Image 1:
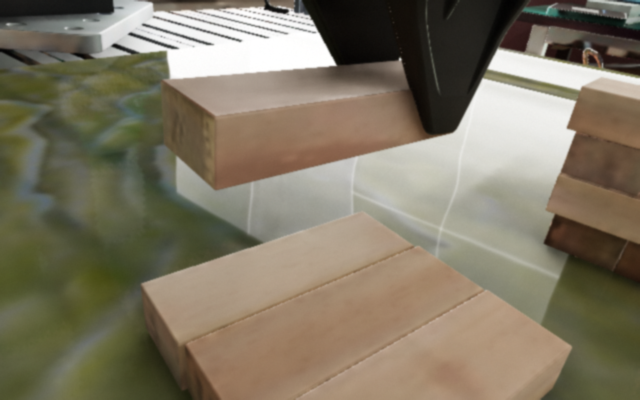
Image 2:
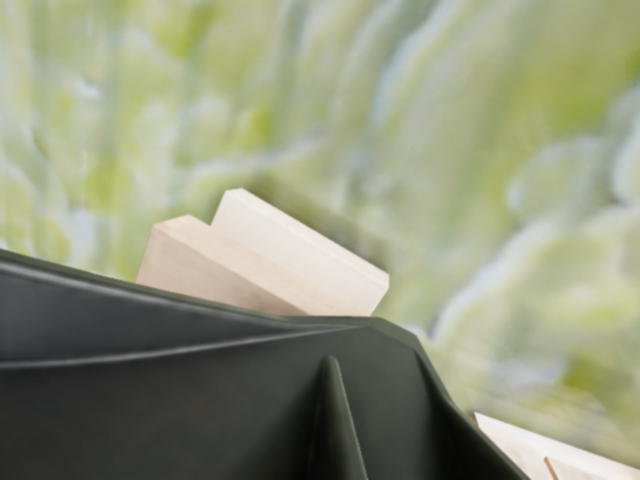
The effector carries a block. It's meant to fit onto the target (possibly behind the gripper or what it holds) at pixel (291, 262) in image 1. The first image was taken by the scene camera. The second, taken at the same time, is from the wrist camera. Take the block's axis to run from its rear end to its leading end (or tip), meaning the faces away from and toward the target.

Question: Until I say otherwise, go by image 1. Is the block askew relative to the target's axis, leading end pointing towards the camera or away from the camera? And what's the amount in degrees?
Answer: 0.4° away
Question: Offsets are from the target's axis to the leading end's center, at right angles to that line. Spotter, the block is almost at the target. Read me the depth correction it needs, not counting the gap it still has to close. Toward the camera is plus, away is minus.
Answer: +6.7 mm
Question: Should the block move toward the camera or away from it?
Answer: toward
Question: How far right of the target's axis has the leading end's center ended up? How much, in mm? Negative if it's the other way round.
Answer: 6.3
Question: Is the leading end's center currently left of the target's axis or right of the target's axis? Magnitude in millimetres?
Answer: 6.3 mm right
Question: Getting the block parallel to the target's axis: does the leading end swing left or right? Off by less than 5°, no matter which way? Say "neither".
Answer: neither
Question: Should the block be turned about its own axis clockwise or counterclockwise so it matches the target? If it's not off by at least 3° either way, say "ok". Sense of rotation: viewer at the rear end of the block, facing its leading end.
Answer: ok
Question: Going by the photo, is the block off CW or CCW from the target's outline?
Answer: It's off 1.6° CCW.
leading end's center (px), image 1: [326, 138]
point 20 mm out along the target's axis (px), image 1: [296, 199]
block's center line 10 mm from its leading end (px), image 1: [330, 100]
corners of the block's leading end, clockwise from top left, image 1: [163, 145], [392, 106], [454, 133], [214, 191]
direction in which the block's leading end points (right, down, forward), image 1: [-0.11, 0.87, 0.49]
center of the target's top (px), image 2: [291, 262]
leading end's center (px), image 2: [284, 310]
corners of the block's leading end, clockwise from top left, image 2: [188, 213], [421, 344], [377, 404], [165, 280]
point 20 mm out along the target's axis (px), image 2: [274, 280]
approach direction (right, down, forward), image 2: [0.22, -0.23, 0.95]
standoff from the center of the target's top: 34.6 mm
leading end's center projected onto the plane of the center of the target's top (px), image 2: [312, 271]
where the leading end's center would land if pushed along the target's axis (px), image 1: [314, 250]
